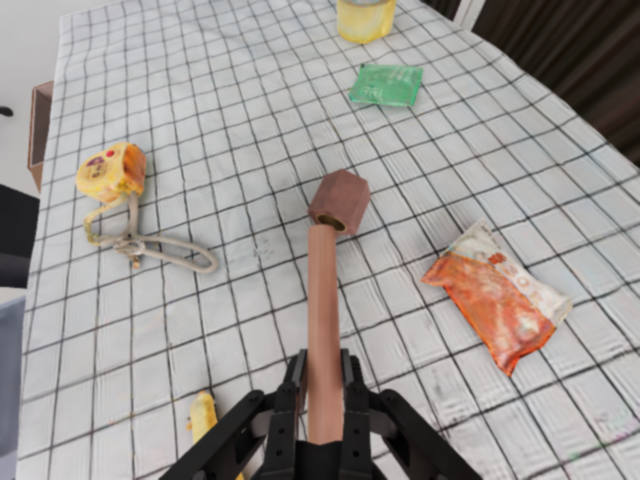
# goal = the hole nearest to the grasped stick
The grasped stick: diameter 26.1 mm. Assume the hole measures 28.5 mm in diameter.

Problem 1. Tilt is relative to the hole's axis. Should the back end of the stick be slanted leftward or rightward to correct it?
It should be slanted leftward.

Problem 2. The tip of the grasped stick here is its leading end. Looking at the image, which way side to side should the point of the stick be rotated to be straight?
Right

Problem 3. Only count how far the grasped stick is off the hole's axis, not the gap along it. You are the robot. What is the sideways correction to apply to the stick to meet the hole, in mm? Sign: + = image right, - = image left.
+6 mm

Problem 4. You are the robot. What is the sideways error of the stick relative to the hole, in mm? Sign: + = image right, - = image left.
-6 mm

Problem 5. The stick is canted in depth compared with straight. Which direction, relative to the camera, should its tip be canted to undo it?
Toward the camera
